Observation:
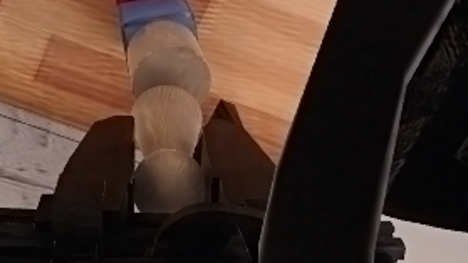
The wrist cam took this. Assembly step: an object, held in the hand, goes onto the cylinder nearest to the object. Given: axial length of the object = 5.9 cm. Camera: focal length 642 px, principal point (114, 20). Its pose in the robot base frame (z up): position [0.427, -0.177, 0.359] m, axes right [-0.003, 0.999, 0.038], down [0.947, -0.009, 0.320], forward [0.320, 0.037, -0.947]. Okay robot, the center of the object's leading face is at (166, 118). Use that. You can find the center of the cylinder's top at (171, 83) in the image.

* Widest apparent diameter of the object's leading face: 71 px
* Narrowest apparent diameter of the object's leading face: 66 px
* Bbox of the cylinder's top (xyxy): [131, 45, 211, 119]
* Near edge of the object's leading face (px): (157, 85)
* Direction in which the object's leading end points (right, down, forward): [0.06, -0.23, 0.97]
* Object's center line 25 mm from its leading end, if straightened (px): (175, 156)
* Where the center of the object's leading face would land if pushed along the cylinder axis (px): (161, 98)
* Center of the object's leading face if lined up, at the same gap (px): (177, 102)

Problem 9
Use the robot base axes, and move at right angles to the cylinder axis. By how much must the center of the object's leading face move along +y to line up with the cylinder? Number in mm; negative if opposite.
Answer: +4

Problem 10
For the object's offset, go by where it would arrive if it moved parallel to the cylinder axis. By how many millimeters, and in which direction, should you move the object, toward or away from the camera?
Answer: 5 mm toward the camera

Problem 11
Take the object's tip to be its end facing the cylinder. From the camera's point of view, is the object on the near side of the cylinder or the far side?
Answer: The far side.

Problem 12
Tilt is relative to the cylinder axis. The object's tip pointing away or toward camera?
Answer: away

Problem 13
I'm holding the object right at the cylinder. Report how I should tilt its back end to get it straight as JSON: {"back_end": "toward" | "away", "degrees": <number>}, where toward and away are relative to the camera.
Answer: {"back_end": "away", "degrees": 7}

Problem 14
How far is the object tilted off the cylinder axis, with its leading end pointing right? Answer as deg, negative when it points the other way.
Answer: +4

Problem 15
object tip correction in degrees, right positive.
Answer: -4

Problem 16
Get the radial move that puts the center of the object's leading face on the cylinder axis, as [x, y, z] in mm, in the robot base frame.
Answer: [-5.9, 3.6, 0.0]

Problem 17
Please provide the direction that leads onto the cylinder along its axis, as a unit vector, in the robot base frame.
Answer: [0.00, 0.00, -1.00]

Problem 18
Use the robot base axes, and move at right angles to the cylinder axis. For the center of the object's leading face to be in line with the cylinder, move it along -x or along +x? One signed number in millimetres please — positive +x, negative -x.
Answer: -6
